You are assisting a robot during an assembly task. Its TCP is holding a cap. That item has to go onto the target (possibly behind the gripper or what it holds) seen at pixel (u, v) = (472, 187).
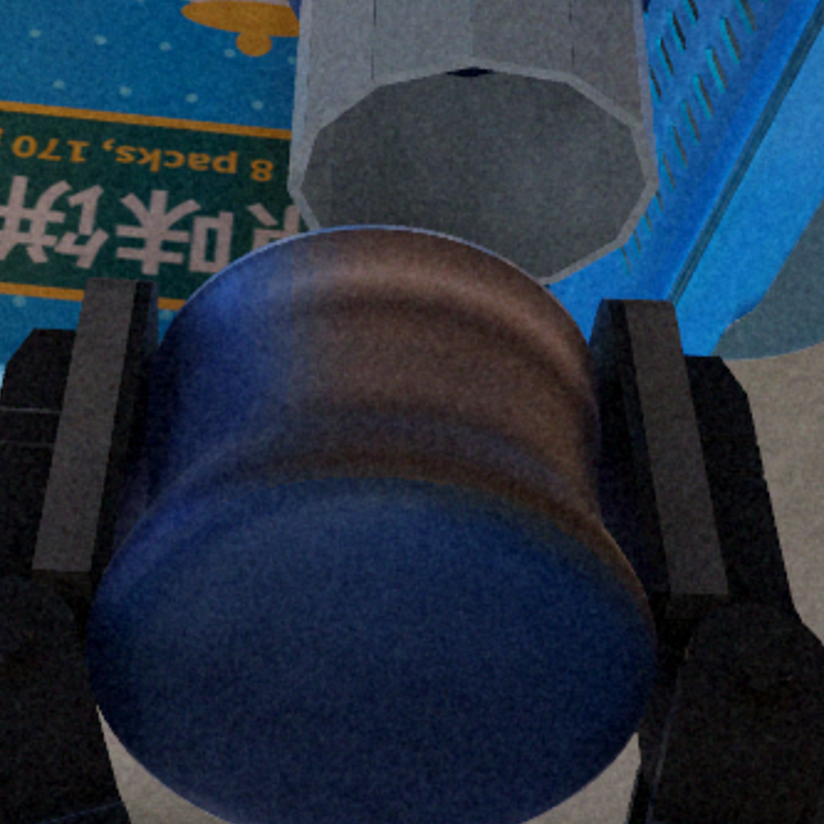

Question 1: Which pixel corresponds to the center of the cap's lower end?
[372, 411]
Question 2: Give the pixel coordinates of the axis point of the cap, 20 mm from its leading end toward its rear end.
[370, 547]
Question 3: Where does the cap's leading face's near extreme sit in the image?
[368, 224]
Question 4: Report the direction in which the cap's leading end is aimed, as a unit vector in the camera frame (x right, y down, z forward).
[0.04, -0.60, 0.80]
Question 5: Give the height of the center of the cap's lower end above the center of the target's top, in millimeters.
25.7
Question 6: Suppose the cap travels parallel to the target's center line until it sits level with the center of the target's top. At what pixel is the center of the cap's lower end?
[378, 219]
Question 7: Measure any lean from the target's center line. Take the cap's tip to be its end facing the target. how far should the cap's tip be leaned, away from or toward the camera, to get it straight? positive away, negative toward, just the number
-18°
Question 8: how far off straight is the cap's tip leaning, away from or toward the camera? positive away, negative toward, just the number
+18°
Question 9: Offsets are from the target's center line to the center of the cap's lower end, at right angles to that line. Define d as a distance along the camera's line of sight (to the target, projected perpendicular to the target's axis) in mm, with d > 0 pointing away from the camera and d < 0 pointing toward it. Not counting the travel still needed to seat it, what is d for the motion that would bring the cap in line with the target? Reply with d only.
-5.7
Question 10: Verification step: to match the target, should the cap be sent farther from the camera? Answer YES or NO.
NO
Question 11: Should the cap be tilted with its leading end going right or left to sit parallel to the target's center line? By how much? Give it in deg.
1° right
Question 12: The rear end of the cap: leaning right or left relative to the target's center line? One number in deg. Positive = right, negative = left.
1
